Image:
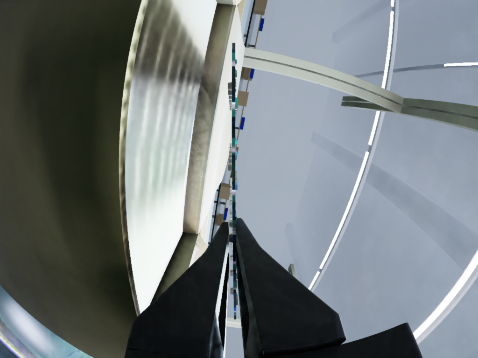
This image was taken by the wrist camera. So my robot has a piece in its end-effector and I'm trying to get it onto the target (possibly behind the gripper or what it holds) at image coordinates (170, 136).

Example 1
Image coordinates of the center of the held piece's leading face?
(229, 175)

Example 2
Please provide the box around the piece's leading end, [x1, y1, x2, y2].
[227, 82, 230, 294]

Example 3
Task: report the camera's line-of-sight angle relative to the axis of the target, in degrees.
72°

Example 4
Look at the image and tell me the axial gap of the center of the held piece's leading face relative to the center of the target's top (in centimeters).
4.54 cm

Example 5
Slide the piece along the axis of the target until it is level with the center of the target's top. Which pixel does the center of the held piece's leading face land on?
(168, 164)

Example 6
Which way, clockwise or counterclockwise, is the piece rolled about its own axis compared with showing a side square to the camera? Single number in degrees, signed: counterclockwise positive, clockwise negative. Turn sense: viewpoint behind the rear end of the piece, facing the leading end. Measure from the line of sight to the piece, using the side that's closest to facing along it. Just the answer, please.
+13

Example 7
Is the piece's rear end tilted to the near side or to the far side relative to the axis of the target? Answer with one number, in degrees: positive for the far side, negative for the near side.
+1

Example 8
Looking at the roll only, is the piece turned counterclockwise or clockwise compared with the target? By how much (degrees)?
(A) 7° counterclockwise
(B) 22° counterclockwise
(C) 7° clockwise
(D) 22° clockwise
C
